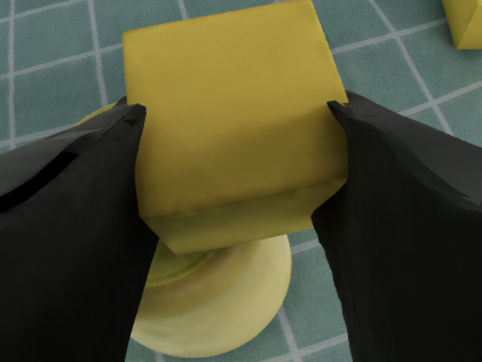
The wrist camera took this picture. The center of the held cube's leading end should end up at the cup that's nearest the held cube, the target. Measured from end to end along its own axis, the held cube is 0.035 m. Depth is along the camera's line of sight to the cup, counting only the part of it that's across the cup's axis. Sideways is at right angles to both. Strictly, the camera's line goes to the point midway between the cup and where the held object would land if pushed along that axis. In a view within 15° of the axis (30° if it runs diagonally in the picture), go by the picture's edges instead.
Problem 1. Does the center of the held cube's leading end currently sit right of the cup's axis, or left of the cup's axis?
right
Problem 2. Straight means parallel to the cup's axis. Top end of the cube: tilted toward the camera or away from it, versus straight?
Toward
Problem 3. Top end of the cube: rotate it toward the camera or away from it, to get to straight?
Away
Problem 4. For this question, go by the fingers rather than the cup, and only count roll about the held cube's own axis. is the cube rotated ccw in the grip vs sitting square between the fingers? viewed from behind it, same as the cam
yes
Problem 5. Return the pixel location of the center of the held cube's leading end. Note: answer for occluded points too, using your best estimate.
[241, 167]
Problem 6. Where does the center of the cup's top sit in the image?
[141, 194]
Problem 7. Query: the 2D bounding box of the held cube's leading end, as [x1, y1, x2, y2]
[154, 87, 337, 256]
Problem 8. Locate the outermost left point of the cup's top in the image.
[35, 229]
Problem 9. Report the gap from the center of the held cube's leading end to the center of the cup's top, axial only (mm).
3.7
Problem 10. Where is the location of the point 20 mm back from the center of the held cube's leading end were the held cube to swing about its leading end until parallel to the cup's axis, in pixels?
[236, 128]
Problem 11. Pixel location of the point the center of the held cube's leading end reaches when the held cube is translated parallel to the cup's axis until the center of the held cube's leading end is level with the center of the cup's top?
[241, 173]
